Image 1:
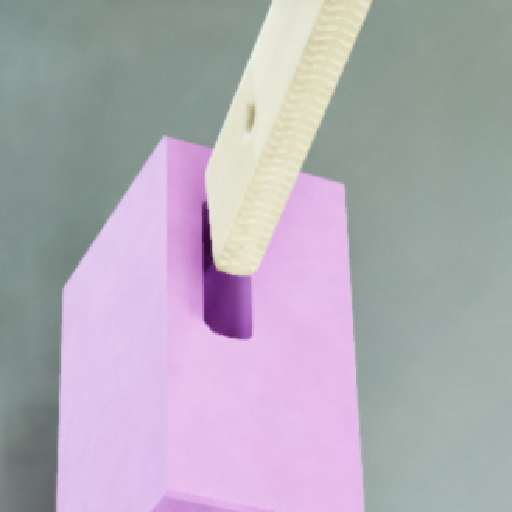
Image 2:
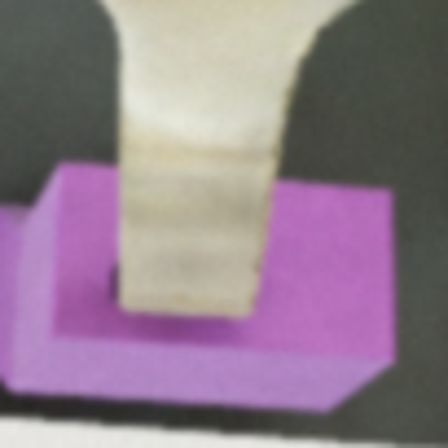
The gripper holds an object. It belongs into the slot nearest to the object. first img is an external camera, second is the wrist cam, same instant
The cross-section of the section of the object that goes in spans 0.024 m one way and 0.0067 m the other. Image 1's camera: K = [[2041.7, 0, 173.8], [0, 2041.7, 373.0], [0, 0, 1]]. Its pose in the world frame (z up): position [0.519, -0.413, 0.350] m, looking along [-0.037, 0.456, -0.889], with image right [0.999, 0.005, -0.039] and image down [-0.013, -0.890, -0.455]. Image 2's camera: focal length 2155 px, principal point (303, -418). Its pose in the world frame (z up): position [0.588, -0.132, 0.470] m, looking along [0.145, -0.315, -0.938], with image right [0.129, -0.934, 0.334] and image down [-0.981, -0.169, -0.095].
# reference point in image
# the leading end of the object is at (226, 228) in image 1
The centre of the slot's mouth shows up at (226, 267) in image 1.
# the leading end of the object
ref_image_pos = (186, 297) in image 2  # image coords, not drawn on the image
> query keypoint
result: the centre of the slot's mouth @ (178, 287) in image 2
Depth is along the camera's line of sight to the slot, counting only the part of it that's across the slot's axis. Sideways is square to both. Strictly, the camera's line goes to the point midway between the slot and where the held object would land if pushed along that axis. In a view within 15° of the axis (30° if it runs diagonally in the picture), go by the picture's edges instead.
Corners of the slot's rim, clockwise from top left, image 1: (201, 195), (249, 207), (252, 343), (203, 331)
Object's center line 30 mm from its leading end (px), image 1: (295, 73)
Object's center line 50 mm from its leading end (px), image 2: (195, 244)
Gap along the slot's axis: 9 mm
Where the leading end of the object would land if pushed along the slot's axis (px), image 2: (175, 309)
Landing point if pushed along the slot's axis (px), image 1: (203, 259)
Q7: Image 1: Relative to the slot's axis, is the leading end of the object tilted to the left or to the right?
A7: Right
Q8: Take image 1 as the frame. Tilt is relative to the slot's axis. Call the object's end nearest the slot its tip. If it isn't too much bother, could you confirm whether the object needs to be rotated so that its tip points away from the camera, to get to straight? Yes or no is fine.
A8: Yes
